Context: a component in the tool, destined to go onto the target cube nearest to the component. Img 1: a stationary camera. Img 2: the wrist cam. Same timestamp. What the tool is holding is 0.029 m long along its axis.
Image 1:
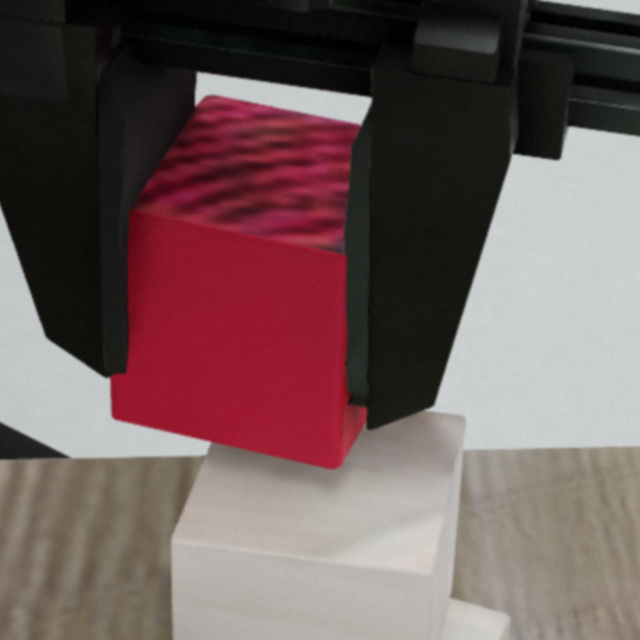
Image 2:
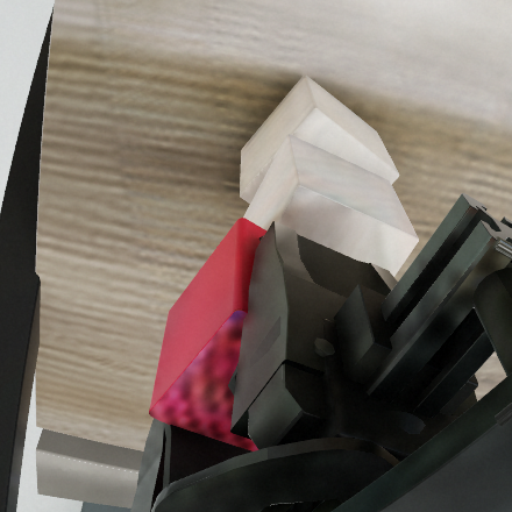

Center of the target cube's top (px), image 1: (327, 471)
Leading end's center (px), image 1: (268, 376)
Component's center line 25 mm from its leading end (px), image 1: (271, 202)
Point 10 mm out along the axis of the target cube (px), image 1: (329, 404)
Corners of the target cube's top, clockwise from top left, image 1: (233, 383), (468, 412), (433, 571), (167, 538)
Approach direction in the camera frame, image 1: [-0.11, 0.87, 0.49]
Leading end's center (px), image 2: (260, 299)
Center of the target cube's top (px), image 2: (326, 270)
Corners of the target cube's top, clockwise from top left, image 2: (298, 184), (421, 240), (349, 342), (233, 298)
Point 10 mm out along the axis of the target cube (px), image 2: (332, 298)
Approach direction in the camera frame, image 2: [0.03, -0.50, 0.86]
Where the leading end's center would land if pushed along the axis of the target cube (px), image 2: (260, 286)
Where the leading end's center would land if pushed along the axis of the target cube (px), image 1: (268, 406)

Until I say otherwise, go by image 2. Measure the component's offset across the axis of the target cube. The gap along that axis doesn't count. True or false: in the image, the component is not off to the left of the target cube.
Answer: False

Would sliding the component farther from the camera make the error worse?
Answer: Yes

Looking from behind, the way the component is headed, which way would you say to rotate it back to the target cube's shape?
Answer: Counterclockwise.

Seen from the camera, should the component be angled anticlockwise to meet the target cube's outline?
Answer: Yes

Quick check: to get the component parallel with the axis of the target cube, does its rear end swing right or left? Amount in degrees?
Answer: 0 deg

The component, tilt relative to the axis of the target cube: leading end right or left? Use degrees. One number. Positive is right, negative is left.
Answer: 0

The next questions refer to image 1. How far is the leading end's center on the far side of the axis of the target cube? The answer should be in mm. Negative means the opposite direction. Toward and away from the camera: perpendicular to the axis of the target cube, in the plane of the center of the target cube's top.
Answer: 12.7

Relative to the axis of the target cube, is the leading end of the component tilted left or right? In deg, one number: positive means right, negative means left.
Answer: 0
